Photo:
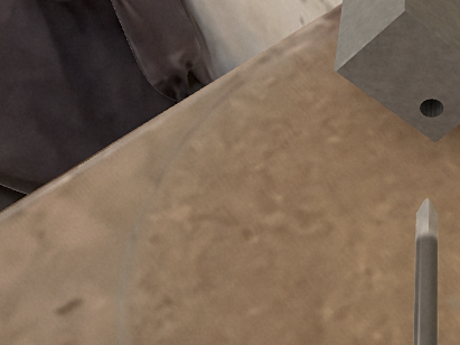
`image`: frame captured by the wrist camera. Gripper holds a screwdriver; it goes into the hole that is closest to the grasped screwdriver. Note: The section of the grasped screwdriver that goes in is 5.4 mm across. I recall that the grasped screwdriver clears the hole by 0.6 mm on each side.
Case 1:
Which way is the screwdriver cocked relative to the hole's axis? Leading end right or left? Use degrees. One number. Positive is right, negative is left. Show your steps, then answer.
Leading end at (427, 199)
30 mm back along its center line: (425, 298)
If it were straight, that would be at (426, 296)
The difference has a component of 1.1 px left
At about 4.49 px/mm, that's 1.1 / 4.49 = 0.2 mm
Its rear end leans asin(0.2 / 30) = 0° that way
Final answer: 0

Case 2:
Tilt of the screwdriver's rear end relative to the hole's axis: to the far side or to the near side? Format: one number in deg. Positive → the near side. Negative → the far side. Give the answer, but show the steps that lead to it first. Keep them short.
If it were straight, the screwdriver would be seen about 46° from end-on
It's seen about 47° from end-on
Its rear end leans 47 - 46 = 1° to the far side, so its leading end points to the near side
Final answer: -1

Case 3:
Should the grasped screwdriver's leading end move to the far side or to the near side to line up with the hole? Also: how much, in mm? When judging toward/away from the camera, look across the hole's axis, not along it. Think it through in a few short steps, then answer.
Leading end at (427, 199), hole at (431, 108)
Gap along the axis ≈ 32.6 mm
Pushed straight in, it lands at (427, 113)
Its miss has a component of 4.9 px to the far side
Scale that way ≈ 2.82 px/mm
Offset = 4.9 / 2.82 = 1.7 mm
Final answer: near side, 1.7 mm

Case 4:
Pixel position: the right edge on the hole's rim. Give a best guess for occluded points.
(443, 108)

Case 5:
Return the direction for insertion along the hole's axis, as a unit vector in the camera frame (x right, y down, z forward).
[-0.01, -0.69, 0.73]

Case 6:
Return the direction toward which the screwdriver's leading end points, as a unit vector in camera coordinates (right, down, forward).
[-0.01, -0.71, 0.71]

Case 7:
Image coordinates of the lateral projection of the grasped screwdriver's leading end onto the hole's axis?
(431, 194)
